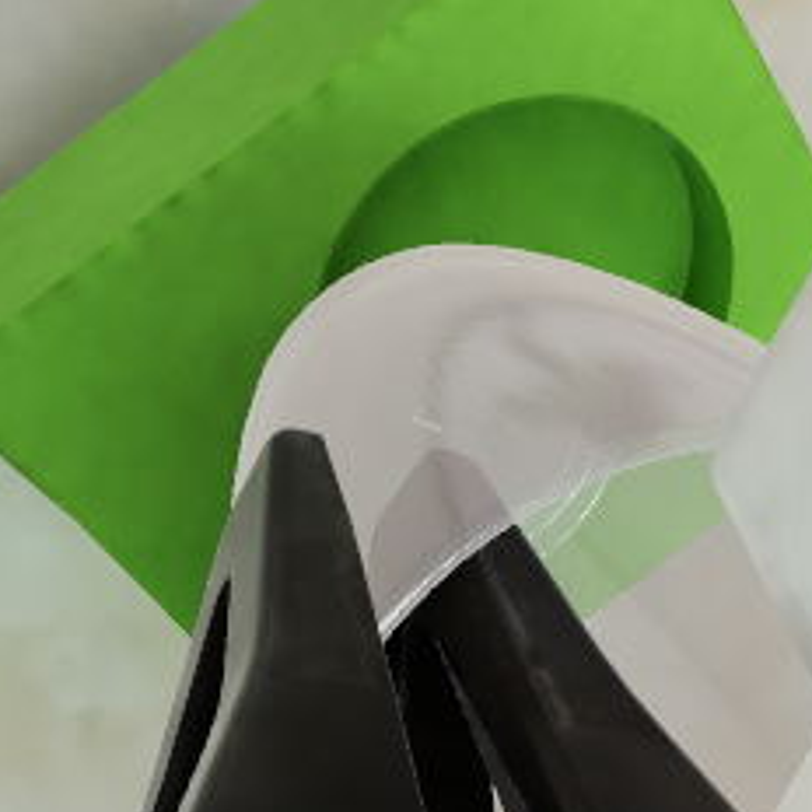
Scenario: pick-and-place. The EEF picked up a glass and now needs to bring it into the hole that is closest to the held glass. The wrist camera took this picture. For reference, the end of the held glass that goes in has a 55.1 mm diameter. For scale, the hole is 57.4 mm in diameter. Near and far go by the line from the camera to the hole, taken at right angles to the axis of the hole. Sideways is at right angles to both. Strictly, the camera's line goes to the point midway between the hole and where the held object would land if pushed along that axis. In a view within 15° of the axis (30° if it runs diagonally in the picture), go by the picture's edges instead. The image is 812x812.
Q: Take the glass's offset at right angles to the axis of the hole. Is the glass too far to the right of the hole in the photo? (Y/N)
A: N

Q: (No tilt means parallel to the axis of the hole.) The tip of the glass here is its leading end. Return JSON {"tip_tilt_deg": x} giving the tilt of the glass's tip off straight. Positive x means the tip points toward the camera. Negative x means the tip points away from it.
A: {"tip_tilt_deg": -3}
